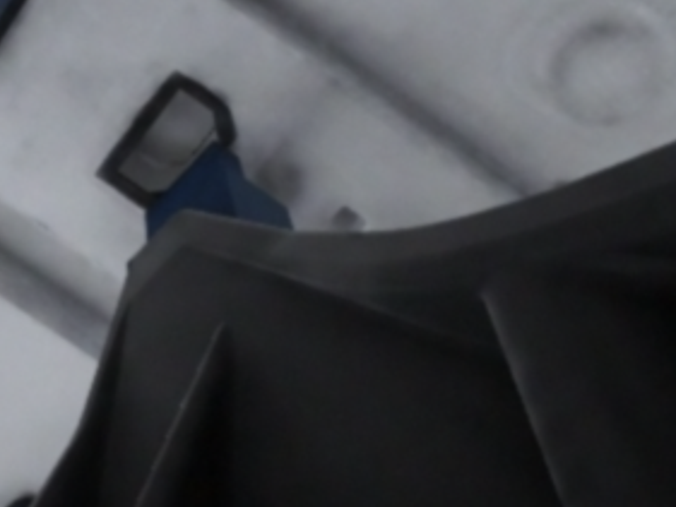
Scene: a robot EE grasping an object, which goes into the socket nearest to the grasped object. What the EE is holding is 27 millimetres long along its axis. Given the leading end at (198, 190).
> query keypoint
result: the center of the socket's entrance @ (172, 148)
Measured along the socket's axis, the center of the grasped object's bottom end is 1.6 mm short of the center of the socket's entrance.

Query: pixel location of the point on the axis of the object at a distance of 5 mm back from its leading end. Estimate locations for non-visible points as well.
(201, 209)
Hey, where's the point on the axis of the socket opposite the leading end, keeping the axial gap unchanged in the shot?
(170, 153)
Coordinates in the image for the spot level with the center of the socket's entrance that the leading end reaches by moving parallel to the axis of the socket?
(199, 185)
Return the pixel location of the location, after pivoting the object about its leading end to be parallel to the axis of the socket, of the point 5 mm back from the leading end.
(194, 207)
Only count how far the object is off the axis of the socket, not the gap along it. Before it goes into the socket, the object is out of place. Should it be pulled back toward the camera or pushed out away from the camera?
Pulled back
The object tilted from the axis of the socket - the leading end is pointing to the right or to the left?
Left
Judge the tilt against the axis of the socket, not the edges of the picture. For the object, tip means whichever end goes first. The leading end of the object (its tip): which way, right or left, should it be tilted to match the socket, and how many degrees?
Right, 13°
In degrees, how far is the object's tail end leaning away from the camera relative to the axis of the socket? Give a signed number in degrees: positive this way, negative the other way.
1
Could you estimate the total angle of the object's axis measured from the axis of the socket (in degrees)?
13
